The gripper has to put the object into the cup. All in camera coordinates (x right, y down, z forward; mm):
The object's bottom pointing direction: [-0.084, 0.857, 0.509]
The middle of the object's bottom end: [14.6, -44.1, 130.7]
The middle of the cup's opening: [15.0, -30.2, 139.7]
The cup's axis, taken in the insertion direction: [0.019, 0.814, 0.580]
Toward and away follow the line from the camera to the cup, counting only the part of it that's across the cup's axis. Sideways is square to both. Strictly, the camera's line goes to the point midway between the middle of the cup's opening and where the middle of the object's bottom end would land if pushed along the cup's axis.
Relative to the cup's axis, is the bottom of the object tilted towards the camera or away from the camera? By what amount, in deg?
5.3 degrees towards
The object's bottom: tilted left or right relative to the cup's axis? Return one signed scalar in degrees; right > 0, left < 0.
-5.4
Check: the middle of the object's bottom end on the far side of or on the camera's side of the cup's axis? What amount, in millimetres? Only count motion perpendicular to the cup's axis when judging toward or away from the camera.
0.7 mm to the far side
